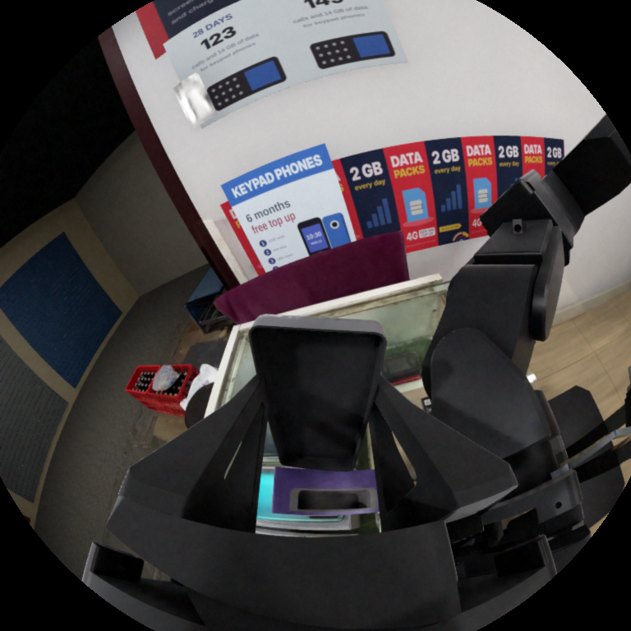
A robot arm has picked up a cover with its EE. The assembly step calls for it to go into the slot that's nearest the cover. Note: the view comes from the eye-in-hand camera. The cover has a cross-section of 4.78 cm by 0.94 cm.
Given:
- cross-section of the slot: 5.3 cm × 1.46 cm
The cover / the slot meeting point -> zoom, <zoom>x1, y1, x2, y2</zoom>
<zoom>180, 240, 510, 570</zoom>
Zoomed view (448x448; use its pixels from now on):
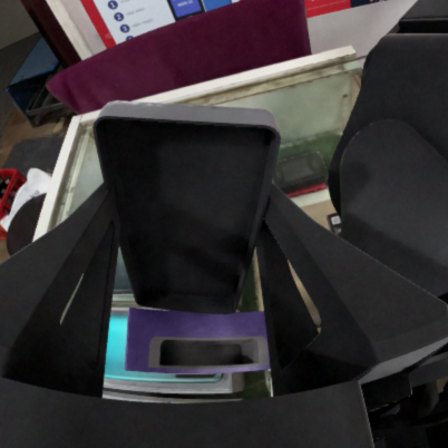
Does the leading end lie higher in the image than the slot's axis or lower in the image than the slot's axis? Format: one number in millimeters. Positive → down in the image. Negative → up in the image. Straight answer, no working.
-24.9
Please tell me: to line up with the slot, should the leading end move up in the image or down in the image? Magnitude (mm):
24.9 mm down
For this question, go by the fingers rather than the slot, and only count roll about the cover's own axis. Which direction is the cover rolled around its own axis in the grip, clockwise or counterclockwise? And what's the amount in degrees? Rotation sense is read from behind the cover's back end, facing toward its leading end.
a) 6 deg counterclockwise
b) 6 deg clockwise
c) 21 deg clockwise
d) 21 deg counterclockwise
b
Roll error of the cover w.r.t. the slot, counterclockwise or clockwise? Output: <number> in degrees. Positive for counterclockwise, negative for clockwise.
-7
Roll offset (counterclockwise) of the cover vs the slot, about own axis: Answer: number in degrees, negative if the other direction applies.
-7
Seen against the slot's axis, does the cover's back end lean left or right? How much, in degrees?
10 deg left
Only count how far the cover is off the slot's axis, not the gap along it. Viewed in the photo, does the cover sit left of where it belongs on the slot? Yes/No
Yes
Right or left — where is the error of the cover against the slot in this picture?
Left
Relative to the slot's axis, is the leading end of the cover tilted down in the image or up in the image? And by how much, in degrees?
13 deg down
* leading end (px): (186, 303)
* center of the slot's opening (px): (210, 353)
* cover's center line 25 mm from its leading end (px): (186, 281)
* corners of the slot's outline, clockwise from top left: (160, 339), (257, 338), (259, 363), (159, 365)
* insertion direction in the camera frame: [-0.17, 0.71, 0.68]
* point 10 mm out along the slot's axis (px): (215, 352)
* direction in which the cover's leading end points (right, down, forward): [0.00, 0.85, 0.52]
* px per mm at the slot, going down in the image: 1.7
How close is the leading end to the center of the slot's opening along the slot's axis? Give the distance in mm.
Hard to tell from nearly end-on: about 13 to 33 mm. A look from the side would settle it.
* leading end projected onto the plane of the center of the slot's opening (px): (180, 309)
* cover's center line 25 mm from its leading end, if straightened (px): (196, 292)
